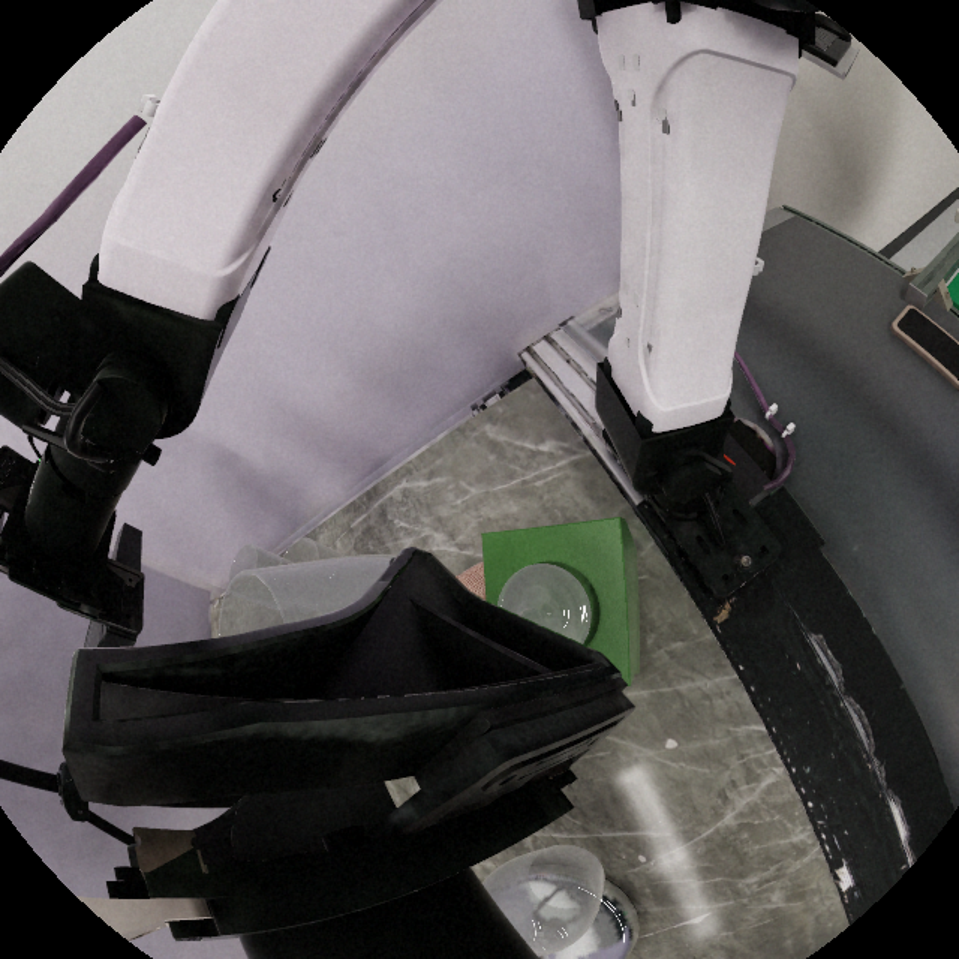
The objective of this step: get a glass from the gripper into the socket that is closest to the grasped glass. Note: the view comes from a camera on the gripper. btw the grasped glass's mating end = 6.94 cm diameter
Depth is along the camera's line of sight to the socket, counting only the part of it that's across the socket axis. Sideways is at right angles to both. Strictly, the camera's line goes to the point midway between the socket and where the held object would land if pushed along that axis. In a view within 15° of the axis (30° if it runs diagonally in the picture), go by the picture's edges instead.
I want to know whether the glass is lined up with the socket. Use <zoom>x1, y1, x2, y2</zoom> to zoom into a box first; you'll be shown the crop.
<zoom>450, 510, 630, 690</zoom>
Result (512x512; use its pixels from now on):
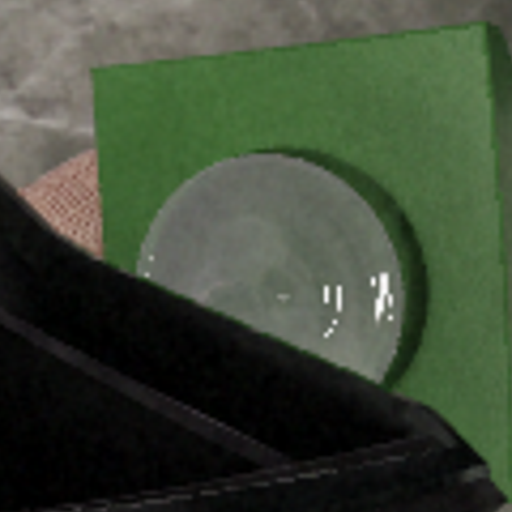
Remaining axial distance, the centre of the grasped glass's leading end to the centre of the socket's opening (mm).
Unclear from this far: probably 4 to 33 mm. A closer look would help.
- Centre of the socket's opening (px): (283, 292)
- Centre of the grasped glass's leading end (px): (266, 298)
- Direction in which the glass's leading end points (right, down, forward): [0.56, 0.17, 0.81]
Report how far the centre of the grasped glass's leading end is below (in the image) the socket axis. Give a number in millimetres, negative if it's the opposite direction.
-0.6
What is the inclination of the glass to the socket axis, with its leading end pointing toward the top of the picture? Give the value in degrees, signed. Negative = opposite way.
-4.9
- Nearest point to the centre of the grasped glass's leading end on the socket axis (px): (268, 300)
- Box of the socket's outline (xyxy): [150, 147, 428, 432]
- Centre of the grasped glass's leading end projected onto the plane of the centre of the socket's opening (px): (282, 290)
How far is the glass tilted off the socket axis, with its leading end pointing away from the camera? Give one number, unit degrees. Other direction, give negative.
-4.6
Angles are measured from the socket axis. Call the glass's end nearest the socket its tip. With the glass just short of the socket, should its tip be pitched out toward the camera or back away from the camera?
Back away from the camera
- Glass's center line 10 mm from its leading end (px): (248, 303)
